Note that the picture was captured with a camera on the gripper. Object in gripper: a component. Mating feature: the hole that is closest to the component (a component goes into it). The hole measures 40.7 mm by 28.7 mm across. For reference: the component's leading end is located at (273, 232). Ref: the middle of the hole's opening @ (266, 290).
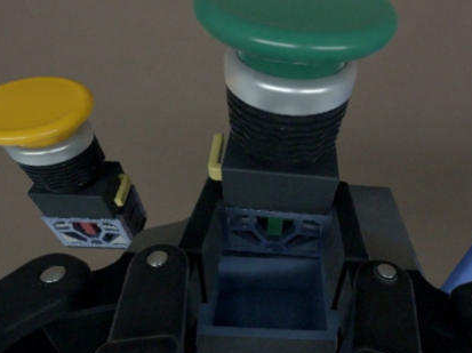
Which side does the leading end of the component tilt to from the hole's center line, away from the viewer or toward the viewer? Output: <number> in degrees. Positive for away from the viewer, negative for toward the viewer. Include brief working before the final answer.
If it were straight, the component would be seen about 43° from end-on
It's seen about 37° from end-on
Its tail end leans 43 - 37 = 6° toward the viewer, so its leading end points away from the viewer
Final answer: 6
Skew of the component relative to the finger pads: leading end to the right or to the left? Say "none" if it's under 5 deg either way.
none
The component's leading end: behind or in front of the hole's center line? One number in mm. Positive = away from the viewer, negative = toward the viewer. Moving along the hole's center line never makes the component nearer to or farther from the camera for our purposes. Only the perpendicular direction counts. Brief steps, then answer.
Leading end at (273, 232), hole at (266, 290)
Gap along the axis ≈ 8.6 mm
Pushed straight in, it lands at (272, 246)
Its miss has a component of 43.4 px away from the viewer
Scale that way ≈ 2.14 px/mm
Offset = 43.4 / 2.14 = 20.3 mm
Final answer: 20.3
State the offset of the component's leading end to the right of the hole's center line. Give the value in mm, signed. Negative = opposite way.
0.6
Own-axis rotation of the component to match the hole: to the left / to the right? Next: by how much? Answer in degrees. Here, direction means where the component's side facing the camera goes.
2 deg right
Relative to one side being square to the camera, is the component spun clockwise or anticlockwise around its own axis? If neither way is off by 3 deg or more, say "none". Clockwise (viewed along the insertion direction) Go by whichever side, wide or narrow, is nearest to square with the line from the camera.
none
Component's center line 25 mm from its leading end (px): (278, 186)
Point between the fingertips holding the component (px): (277, 201)
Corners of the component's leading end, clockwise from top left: (232, 207), (318, 214), (319, 260), (223, 252)
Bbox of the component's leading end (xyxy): [223, 207, 319, 260]
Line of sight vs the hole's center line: 33 deg
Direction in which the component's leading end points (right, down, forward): [-0.07, 0.63, 0.78]
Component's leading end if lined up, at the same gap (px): (268, 276)
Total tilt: 7 deg
